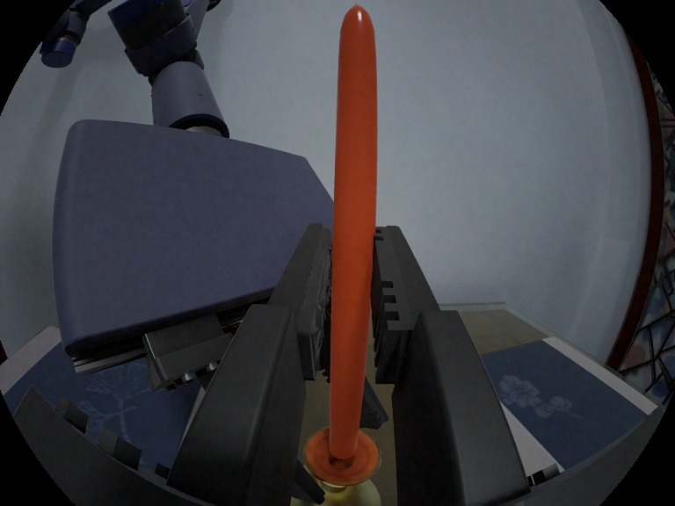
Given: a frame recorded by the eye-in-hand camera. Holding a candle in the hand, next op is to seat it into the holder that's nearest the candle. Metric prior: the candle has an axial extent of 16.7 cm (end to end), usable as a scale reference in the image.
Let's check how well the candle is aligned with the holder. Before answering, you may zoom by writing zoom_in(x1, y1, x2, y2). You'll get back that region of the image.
zoom_in(290, 386, 410, 506)
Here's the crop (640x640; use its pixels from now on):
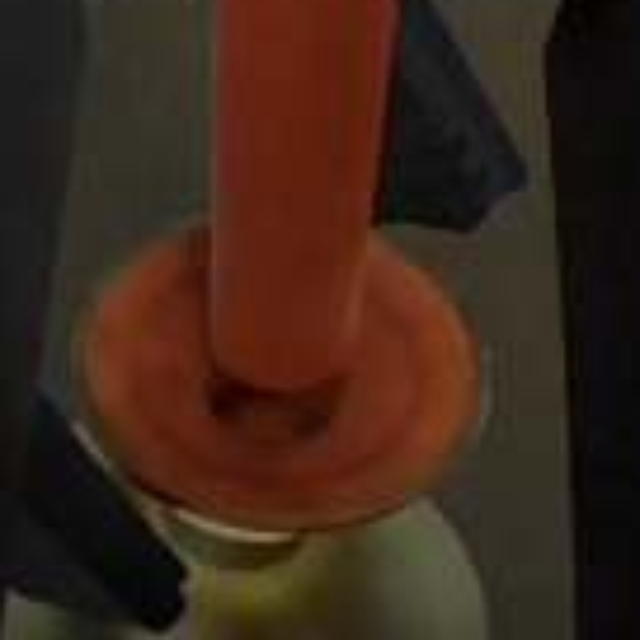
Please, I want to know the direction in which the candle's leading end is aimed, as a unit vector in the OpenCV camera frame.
[-0.02, 0.98, 0.21]
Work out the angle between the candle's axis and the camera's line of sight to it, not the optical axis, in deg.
33°
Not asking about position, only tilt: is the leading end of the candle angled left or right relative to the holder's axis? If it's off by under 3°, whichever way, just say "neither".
right
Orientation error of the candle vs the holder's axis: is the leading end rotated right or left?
right
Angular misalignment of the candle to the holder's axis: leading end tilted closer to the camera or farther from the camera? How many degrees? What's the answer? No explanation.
farther, 1°
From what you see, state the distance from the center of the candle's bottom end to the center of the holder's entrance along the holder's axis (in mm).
1.4 mm
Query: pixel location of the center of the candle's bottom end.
[282, 340]
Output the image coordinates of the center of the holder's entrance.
[281, 354]
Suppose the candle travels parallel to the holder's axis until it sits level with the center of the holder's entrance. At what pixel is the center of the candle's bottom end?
[279, 348]
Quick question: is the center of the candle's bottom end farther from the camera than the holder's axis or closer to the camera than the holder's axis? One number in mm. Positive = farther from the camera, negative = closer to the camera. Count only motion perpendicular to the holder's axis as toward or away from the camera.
0.6
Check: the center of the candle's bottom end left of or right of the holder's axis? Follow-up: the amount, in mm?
left, 0.3 mm
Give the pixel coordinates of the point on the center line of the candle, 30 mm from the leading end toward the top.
[297, 116]
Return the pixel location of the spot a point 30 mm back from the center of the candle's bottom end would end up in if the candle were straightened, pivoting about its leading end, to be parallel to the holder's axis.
[339, 116]
